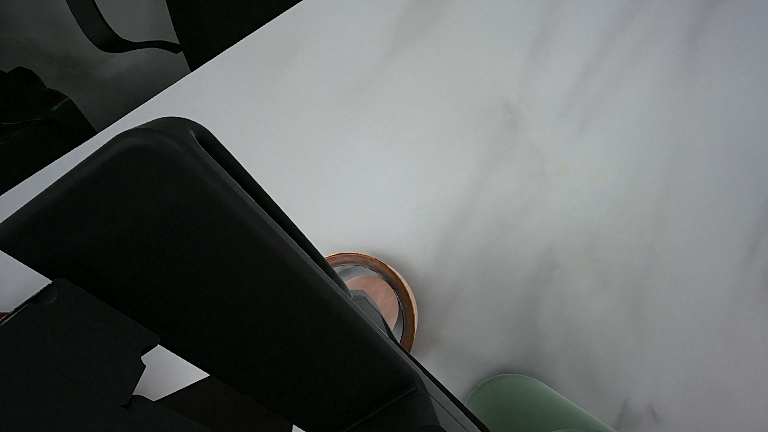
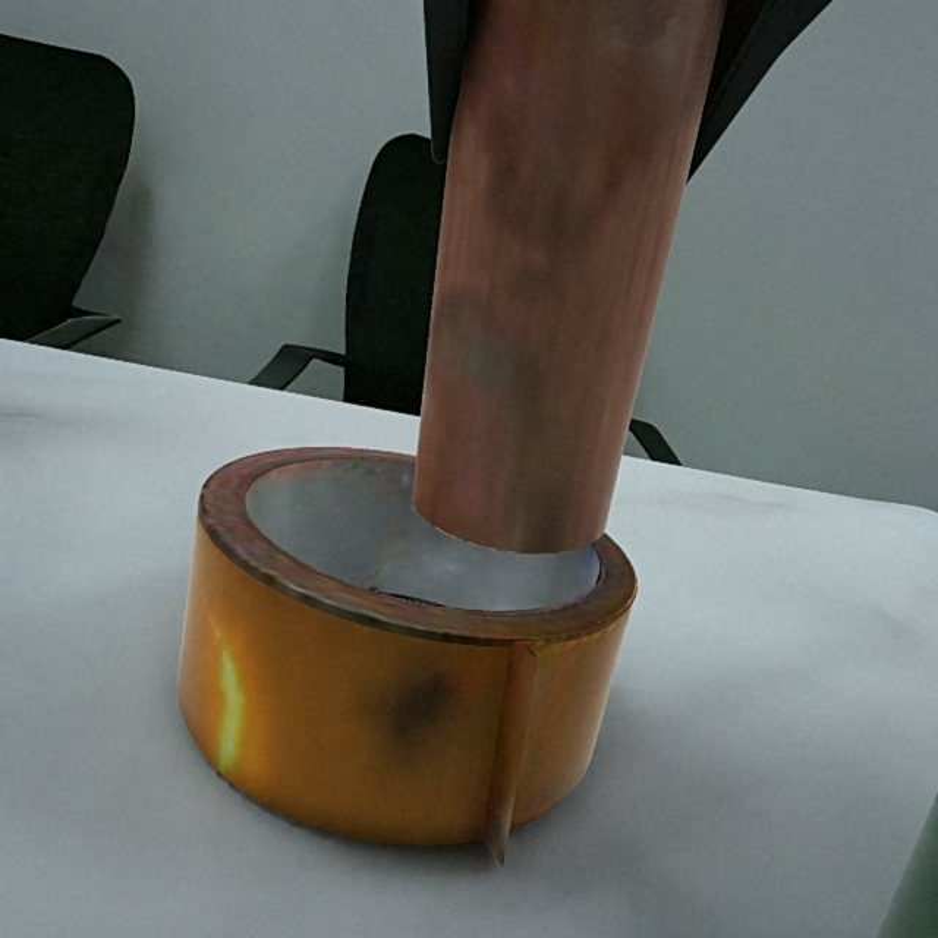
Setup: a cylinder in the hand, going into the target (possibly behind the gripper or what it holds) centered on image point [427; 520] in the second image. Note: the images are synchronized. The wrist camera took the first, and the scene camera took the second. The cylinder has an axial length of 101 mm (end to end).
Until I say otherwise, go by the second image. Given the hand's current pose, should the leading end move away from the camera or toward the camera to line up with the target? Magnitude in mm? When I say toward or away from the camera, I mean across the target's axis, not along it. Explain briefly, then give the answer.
The second image: leading end at [508, 508], target at [427, 520]
The first image: leading end at [366, 307], target at [347, 321]
Let g be the gap along the axis, d the offset away from the second image's camera, and s the offset to the right in the second image
s ≈ 16.8 mm
In the second image it looks 6.4 mm out along the axis: 0.93 g + 0.36 d - 0.02 s = 6.4
In the first image it looks -2.0 mm across the axis (down is positive): -0.99 d + 0.15 s = -2.0
Solving: g = 5.5 mm, d = 4.6 mm
Final answer: Toward, 4.6 mm
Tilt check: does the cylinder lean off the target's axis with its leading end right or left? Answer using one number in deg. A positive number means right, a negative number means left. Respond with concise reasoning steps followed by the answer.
Leading end at [508, 508]
50 mm back along its center line: [544, 276]
If it were straight, that would be at [566, 279]
The difference has a component of 23.2 px left
At about 5.05 px/mm, that's 23.2 / 5.05 = 4.6 mm
Its rear end leans asin(4.6 / 50) = 5° that way, so its leading end points right
Final answer: 5
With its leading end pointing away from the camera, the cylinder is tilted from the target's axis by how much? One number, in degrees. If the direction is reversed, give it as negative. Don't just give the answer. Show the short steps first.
If it were straight, the cylinder would be seen about 72° from end-on
It's seen about 66° from end-on
Its rear end leans 72 - 66 = 6° toward the camera, so its leading end points away from the camera
Final answer: 6
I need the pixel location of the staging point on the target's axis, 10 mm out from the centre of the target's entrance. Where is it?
[436, 477]
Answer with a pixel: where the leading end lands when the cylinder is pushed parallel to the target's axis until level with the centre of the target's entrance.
[502, 531]
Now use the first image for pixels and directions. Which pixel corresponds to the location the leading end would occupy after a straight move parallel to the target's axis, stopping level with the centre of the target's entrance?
[368, 306]
